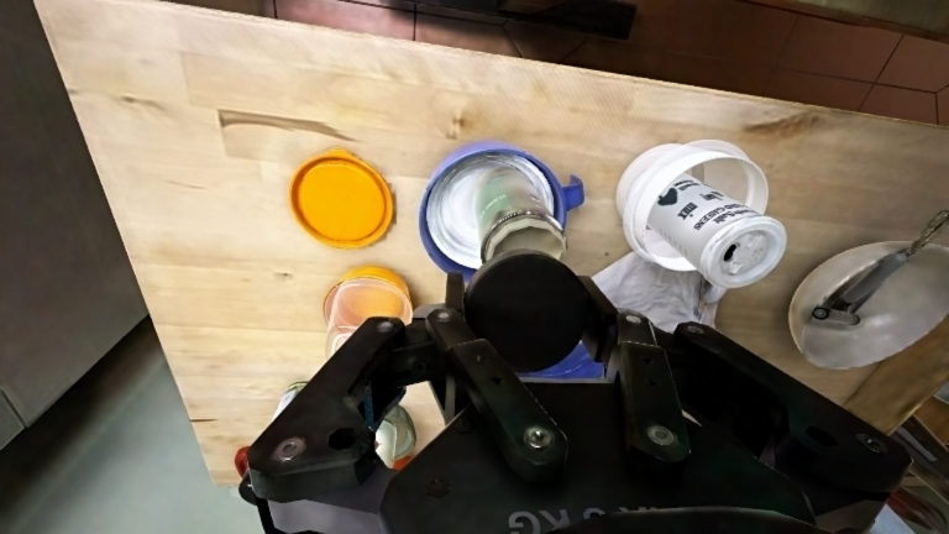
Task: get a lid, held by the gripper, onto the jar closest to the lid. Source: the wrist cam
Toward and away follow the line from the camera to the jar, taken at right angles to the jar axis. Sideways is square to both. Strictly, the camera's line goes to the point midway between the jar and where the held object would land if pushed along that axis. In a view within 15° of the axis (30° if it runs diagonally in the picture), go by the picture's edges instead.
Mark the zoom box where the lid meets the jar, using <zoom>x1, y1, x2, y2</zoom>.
<zoom>400, 140, 660, 400</zoom>
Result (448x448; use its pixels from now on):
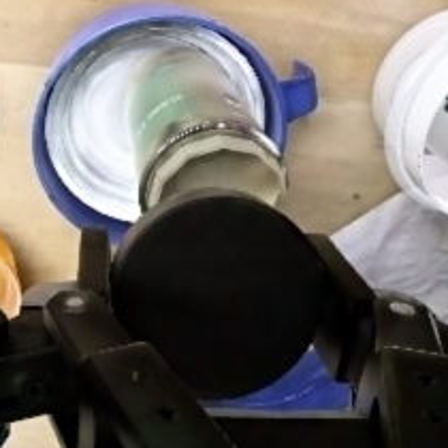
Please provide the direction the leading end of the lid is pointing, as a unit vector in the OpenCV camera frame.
[-0.06, -0.19, 0.98]
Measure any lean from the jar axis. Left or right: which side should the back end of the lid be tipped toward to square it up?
Left
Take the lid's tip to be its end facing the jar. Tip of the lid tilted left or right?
Left
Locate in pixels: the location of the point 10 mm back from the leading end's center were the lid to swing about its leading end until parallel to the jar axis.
x=217, y=311
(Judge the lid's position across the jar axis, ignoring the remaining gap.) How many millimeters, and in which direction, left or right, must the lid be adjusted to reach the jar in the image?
10.3 mm, right
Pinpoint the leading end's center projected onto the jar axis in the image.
x=257, y=298
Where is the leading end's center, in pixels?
x=209, y=286
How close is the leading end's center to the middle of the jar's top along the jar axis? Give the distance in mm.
46.1 mm
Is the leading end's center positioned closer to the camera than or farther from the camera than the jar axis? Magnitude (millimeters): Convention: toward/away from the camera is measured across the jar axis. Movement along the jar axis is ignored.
8.6 mm closer
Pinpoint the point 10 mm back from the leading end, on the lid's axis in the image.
x=217, y=299
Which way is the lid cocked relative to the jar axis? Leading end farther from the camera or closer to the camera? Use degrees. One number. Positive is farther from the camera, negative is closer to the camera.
19
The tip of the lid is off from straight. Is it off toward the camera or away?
away
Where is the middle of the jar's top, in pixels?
x=220, y=208
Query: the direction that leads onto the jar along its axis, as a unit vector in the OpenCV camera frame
[-0.08, -0.51, 0.86]
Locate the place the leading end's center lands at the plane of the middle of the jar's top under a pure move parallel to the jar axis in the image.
x=181, y=197
